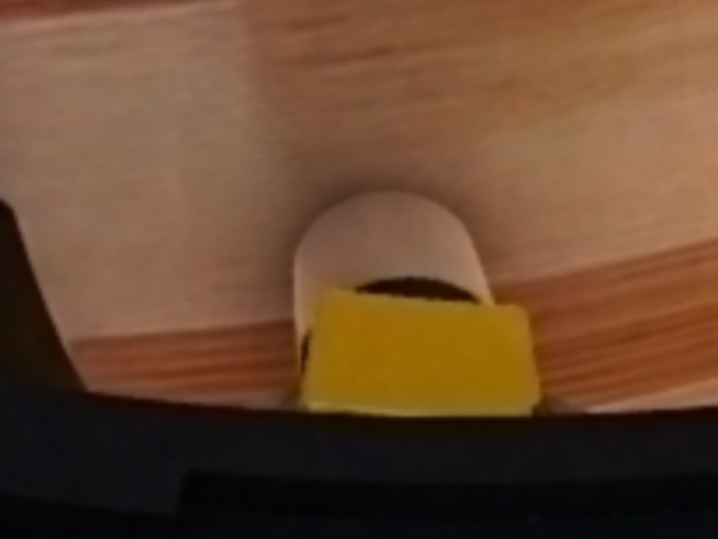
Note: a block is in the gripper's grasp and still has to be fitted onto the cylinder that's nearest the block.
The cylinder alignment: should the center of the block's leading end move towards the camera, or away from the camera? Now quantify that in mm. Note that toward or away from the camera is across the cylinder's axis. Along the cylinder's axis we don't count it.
0.4 mm away
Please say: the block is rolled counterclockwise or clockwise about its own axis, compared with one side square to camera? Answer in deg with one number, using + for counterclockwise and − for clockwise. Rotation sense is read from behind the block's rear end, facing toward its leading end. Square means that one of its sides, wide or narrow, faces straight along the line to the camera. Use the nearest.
-6
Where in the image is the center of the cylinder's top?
(403, 360)
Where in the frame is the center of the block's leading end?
(411, 382)
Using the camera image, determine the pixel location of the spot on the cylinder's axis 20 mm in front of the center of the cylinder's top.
(419, 439)
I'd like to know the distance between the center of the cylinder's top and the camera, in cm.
18.3 cm
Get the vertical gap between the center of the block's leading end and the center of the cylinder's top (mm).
6.5
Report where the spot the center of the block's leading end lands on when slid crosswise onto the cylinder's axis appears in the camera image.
(408, 384)
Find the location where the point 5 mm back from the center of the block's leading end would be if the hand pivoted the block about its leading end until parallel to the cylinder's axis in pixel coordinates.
(415, 401)
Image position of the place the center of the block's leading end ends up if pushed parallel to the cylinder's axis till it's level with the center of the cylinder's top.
(405, 358)
